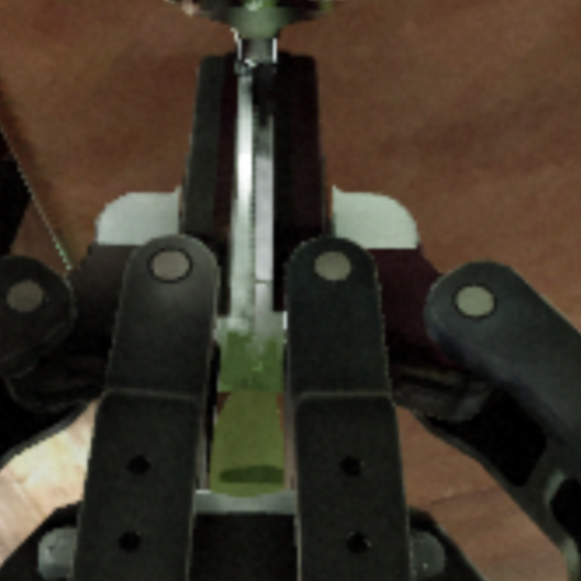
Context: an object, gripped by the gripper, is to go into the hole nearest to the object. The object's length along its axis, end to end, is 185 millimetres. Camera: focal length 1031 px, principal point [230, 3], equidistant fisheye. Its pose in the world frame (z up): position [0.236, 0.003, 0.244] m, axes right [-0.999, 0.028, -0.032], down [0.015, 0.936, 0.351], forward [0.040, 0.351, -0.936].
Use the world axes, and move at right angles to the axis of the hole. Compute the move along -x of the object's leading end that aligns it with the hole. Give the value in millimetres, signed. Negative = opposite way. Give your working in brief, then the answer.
Move right ≈ 3.9 mm, along [-1.00, 0.04, 0.02]
Move farther from the camera ≈ -1.9 mm, along [-0.02, 0.00, -1.00]
x: 3.9 × -1.0 + -1.9 × -0.02 = -3.9 mm
So: 3.9
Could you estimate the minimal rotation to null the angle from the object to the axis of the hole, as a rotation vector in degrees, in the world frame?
[22, -1, -1]
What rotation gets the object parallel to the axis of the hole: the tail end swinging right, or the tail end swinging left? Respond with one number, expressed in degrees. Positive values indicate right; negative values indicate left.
0
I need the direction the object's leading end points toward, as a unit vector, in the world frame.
[0.03, 0.93, -0.37]
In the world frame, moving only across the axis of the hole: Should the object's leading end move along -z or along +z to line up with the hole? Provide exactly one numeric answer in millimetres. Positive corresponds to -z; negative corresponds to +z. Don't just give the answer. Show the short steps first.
Move right ≈ 3.9 mm, along [-1.00, 0.04, 0.02]
Move farther from the camera ≈ -1.9 mm, along [-0.02, 0.00, -1.00]
z: 3.9 × 0.02 + -1.9 × -1.0 = 2.0 mm
So: -2.0
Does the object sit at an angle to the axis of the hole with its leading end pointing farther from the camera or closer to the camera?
farther
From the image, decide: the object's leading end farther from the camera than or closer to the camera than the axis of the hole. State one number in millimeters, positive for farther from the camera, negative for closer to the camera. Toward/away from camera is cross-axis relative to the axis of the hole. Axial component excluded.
1.9
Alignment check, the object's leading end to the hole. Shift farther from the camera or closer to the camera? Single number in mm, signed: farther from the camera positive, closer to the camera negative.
-1.9
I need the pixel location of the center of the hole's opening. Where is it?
[262, 474]
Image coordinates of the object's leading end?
[250, 389]
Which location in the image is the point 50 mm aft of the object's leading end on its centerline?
[251, 279]
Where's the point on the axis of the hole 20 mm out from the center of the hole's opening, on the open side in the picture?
[265, 418]
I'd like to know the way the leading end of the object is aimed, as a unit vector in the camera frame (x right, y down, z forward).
[0.01, 0.74, 0.68]
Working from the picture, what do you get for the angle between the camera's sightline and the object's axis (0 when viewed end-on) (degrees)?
26°
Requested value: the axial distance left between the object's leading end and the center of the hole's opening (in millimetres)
27.8 mm
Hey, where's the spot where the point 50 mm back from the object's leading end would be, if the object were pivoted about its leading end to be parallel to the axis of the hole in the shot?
[256, 215]
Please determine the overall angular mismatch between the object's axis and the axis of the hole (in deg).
22°
